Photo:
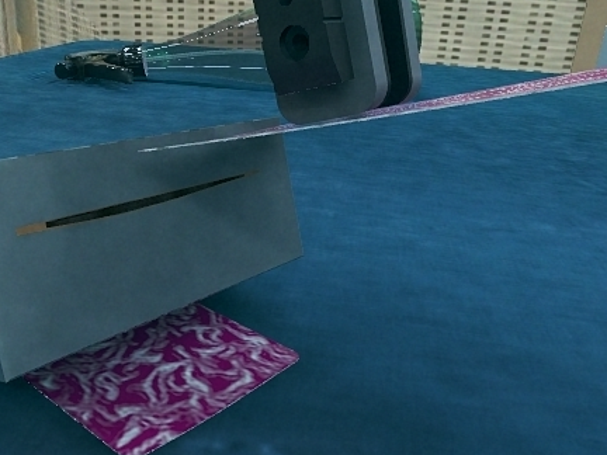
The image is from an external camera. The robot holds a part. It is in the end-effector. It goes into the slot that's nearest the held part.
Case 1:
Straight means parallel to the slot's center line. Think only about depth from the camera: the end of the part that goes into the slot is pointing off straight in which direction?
Toward the camera

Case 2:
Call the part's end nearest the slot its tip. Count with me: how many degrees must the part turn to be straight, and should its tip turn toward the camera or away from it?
5 degrees, away from the camera.

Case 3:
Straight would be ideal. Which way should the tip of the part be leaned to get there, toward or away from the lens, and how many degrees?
Away from the lens, 5°

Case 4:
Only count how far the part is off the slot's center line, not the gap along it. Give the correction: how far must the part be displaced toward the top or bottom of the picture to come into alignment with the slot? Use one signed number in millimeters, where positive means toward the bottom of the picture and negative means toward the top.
+12 mm

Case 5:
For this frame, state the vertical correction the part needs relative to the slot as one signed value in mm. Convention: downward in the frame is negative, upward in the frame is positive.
-12 mm

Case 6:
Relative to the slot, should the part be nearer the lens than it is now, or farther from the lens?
Nearer

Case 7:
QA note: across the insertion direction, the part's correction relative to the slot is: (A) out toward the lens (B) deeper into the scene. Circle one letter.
A

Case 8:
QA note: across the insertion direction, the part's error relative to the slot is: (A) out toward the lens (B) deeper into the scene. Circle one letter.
B
